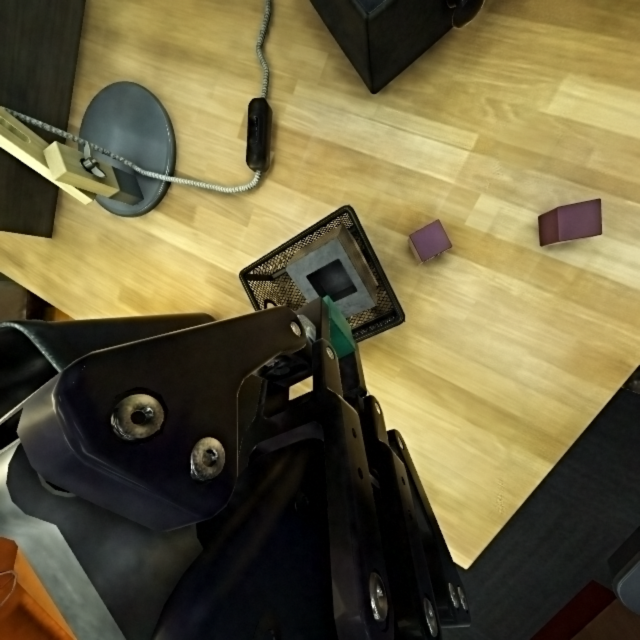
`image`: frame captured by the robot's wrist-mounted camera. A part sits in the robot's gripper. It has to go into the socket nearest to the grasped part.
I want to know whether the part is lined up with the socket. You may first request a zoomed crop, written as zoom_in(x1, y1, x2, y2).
zoom_in(280, 220, 440, 380)
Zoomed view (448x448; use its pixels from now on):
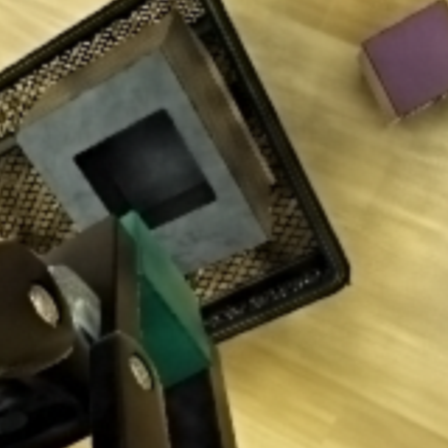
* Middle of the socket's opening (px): [144, 178]
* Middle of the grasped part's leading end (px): [117, 282]
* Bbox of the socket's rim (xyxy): [71, 106, 218, 241]
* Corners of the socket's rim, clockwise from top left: [71, 157], [164, 106], [218, 199], [127, 241]
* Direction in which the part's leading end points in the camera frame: [-0.03, -0.52, 0.85]
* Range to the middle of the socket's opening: 17.4 cm
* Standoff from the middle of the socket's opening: 36 mm
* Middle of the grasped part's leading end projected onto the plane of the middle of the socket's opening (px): [141, 204]

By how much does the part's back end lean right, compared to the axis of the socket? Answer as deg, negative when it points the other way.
10.8

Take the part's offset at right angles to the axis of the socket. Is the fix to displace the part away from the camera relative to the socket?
No

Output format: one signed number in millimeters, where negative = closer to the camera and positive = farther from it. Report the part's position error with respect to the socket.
8

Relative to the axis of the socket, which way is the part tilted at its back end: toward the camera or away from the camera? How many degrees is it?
Toward, 5.6 deg

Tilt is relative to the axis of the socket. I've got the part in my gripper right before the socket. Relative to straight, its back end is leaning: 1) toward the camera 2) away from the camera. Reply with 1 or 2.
1
